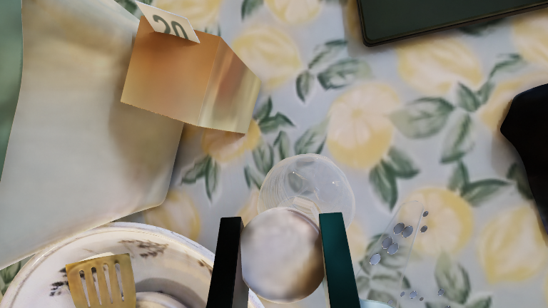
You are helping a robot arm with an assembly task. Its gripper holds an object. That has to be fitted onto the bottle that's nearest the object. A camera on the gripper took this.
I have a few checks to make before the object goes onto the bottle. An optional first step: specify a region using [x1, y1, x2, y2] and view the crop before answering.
[230, 148, 390, 308]
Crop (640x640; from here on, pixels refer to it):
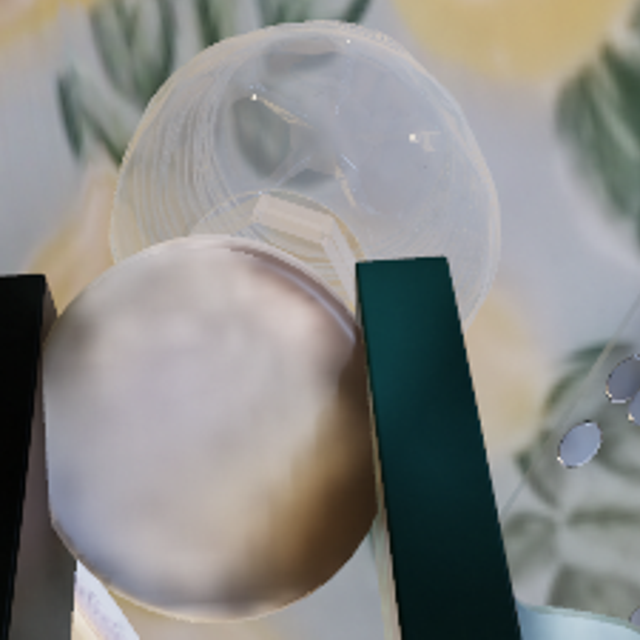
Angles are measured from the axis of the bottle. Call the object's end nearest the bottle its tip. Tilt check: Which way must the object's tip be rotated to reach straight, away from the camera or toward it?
The tip must be rotated 9° toward the camera.
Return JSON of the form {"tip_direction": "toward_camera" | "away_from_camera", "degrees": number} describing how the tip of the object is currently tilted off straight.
{"tip_direction": "away_from_camera", "degrees": 9}
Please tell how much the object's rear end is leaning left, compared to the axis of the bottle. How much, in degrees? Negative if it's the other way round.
-1
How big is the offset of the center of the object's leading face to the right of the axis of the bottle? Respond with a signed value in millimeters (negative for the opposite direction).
-1.7
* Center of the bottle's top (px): (264, 312)
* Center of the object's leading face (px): (216, 397)
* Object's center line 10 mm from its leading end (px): (209, 422)
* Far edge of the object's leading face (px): (160, 556)
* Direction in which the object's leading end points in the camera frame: [0.09, 0.12, 0.99]
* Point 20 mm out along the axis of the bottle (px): (245, 369)
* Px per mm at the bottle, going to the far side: 8.8
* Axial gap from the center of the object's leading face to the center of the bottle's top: 29.2 mm
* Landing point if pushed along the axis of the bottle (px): (250, 308)
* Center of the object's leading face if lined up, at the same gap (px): (234, 403)
